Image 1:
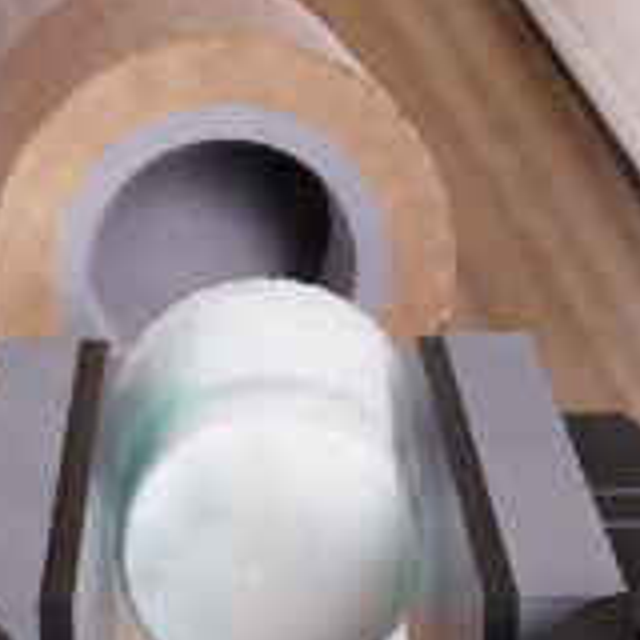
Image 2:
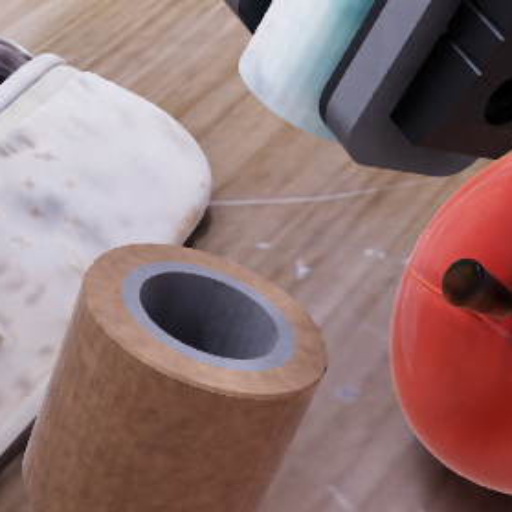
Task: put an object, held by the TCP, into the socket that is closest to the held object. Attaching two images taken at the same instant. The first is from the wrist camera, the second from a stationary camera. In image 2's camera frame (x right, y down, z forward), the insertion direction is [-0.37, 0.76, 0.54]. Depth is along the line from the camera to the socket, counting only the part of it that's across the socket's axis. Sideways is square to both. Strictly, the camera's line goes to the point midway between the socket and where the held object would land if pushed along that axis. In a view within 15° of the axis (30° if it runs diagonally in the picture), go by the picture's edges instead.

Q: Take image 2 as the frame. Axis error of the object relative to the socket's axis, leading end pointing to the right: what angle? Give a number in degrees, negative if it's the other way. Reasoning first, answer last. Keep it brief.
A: Leading end at (309, 97)
10 mm back along its center line: (348, 24)
If it were straight, that would be at (341, 18)
The difference has a component of 8.4 px to the right
At about 8.78 px/mm, that's 8.4 / 8.78 = 1.0 mm
Its back end leans asin(1.0 / 10) = 6° that way, so its leading end points to the left
Answer: -6

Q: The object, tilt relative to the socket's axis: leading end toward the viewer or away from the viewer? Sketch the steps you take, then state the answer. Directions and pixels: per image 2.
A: Leading end at (309, 97)
10 mm back along its center line: (348, 24)
If it were straight, that would be at (341, 18)
The difference has a component of 1.6 px toward the viewer
At about 2.4 px/mm, that's 1.6 / 2.4 = 0.7 mm
Its back end leans asin(0.7 / 10) = 4° that way, so its leading end points away from the viewer
Answer: away

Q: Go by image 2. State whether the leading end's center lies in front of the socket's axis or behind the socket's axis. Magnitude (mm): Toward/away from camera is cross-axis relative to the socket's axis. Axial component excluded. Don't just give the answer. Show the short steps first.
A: Image 2: leading end at (309, 97), socket at (210, 314)
Image 1: leading end at (263, 425), socket at (222, 271)
Let g be the gap along the axis, d the offset away from image 2's camera, and s the offset to the right in image 2
s ≈ 1.2 mm
In image 2 it looks 28.3 mm out along the axis: 0.87 g + 0.49 d = 28.3
In image 1 it looks 9.4 mm out along the axis: 0.3 g + 0.87 d + 0.41 s = 9.4
Solving: g = 33.2 mm, d = -1.2 mm
Answer: in front, 1.2 mm

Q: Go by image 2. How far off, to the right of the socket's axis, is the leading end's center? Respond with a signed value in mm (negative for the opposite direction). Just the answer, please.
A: 1.2
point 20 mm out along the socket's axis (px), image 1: (259, 355)
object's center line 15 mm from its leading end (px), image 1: (268, 523)
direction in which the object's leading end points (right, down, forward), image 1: [-0.03, -0.24, 0.97]
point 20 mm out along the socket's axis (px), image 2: (262, 184)
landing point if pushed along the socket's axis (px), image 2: (217, 321)
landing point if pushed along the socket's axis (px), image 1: (201, 276)
